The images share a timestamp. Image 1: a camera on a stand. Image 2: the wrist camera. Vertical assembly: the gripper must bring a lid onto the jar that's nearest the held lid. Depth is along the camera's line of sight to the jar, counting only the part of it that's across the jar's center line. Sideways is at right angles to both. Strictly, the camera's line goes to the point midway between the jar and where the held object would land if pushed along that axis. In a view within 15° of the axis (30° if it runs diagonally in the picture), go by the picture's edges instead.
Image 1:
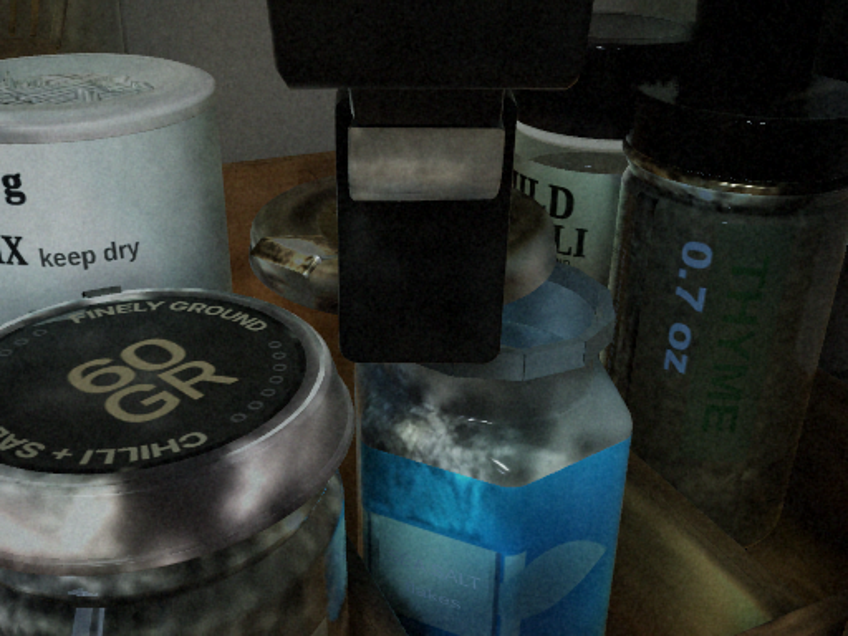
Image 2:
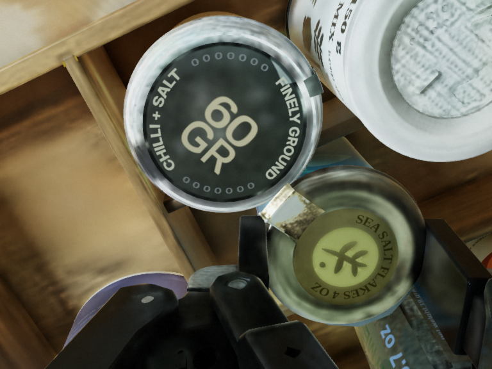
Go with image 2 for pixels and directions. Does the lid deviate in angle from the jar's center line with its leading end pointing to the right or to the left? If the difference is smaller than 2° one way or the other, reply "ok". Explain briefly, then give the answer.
Leading end at (340, 244)
10 mm back along its center line: (347, 259)
If it were straight, that would be at (348, 260)
The difference has a component of 0.3 px to the left
At about 3.63 px/mm, that's 0.3 / 3.63 = 0.1 mm
Its rear end leans asin(0.1 / 10) = 1° that way, so its leading end points to the right
Final answer: ok

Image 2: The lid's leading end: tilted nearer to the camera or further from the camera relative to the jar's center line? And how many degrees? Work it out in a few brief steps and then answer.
If it were straight, the lid would be seen about 29° from end-on
It's seen about 28° from end-on
Its rear end leans 29 - 28 = 1° nearer to the camera, so its leading end points further from the camera
Final answer: Further, 1°

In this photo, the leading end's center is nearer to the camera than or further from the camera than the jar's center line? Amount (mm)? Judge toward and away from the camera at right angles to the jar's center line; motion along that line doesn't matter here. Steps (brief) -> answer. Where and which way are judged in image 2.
Image 2: leading end at (340, 244), jar at (354, 271)
Image 1: leading end at (403, 251), jar at (492, 295)
Let g be the gap along the axis, d the offset away from image 2's camera, and s the offset to the right in image 2
s ≈ -0.2 mm
In image 2 it looks -8.7 mm out along the axis: 0.53 g + 0.85 d = -8.7
In image 1 it looks 6.4 mm out along the axis: 0.9 g + 0.23 d + 0.36 s = 6.4
Solving: g = 11.7 mm, d = -17.5 mm
Final answer: Nearer, 17.5 mm
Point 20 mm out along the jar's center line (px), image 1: (498, 187)
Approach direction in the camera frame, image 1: [-0.01, 0.89, 0.45]
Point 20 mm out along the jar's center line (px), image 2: (370, 305)
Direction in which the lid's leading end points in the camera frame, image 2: [-0.04, -0.34, 0.94]
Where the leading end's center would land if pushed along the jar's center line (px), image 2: (332, 227)
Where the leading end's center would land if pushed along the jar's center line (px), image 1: (403, 315)
